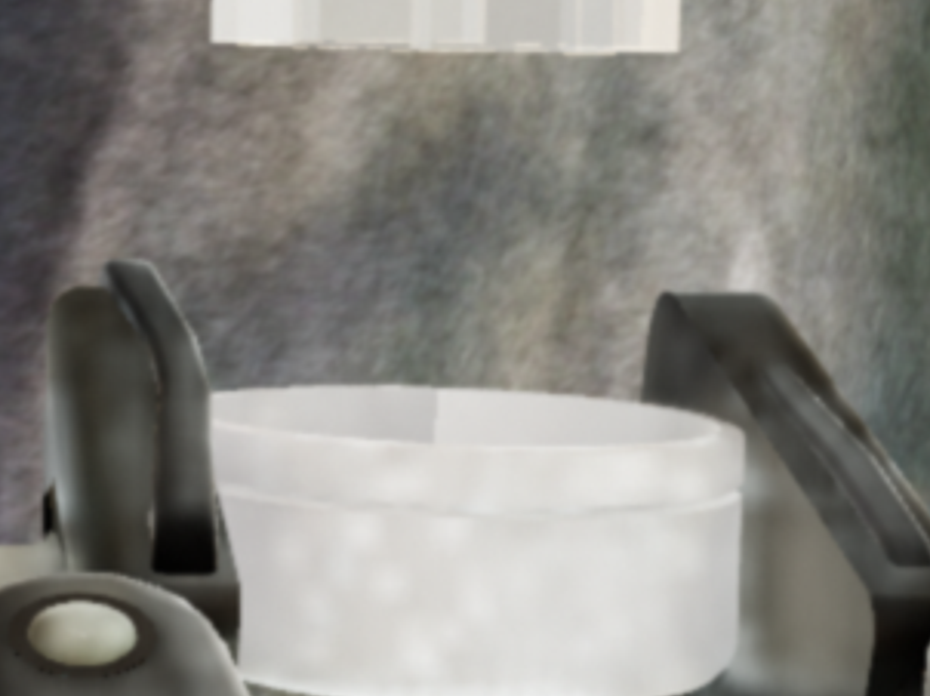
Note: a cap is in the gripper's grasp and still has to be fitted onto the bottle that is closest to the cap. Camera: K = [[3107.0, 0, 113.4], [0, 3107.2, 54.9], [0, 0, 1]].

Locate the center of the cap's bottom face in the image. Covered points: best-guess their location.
(452, 415)
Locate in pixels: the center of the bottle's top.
(446, 47)
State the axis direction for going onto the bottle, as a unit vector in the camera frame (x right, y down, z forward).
[0.02, -1.00, 0.02]
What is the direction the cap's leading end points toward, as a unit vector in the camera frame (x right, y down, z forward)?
[0.03, -1.00, 0.01]
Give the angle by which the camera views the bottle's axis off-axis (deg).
89
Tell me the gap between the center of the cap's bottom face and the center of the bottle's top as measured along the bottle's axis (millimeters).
18.4
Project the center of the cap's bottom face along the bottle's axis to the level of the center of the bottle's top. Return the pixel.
(459, 47)
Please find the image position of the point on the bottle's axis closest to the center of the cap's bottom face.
(439, 414)
